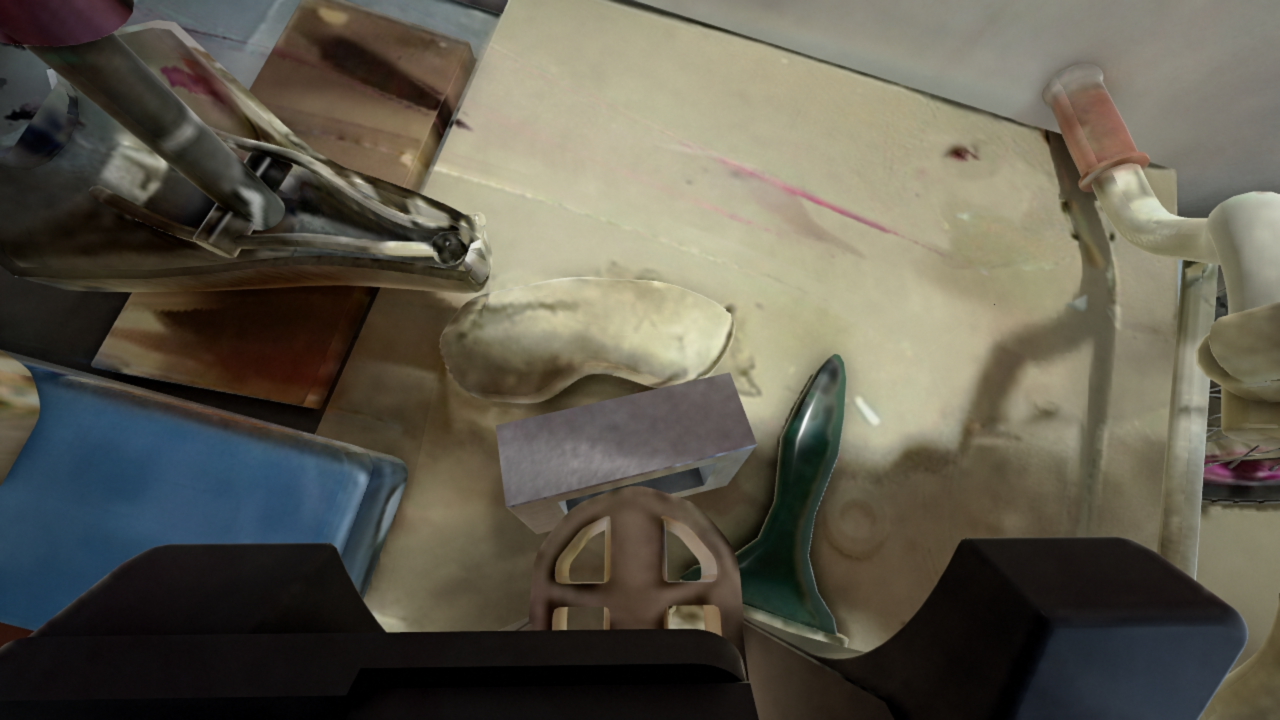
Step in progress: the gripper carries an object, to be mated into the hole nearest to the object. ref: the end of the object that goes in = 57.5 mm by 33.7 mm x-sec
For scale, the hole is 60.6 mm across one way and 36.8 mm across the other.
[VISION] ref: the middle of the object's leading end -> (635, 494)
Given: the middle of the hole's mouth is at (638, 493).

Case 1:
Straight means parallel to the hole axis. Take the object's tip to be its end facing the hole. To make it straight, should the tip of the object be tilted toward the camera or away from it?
The tip should be tilted 3° away from the camera.
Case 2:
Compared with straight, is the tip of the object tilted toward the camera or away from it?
The tip is tilted 3° toward the camera.
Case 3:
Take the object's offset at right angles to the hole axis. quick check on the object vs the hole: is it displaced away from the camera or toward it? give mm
toward the camera, 35 mm
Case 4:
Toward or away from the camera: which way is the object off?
Toward the camera
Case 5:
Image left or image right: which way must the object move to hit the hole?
Image right
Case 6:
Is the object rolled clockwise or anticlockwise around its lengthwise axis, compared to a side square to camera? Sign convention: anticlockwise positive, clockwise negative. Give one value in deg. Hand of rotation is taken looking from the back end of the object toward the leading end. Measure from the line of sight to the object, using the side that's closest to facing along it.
0
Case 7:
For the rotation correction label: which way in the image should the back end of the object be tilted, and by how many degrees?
Right, 14°
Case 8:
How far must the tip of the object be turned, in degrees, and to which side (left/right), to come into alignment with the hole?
14 degrees, left
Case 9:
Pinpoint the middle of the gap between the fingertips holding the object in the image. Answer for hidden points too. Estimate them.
(633, 627)
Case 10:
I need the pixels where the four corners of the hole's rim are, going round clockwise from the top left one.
(557, 502), (717, 462), (704, 485), (569, 520)
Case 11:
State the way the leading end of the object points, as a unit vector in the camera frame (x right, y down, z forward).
[-0.01, -0.91, 0.41]
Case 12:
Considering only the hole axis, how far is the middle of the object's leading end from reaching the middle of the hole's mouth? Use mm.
8 mm
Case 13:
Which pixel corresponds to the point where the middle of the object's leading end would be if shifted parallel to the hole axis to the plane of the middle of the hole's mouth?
(629, 472)
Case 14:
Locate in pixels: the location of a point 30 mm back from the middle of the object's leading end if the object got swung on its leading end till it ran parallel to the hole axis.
(659, 592)
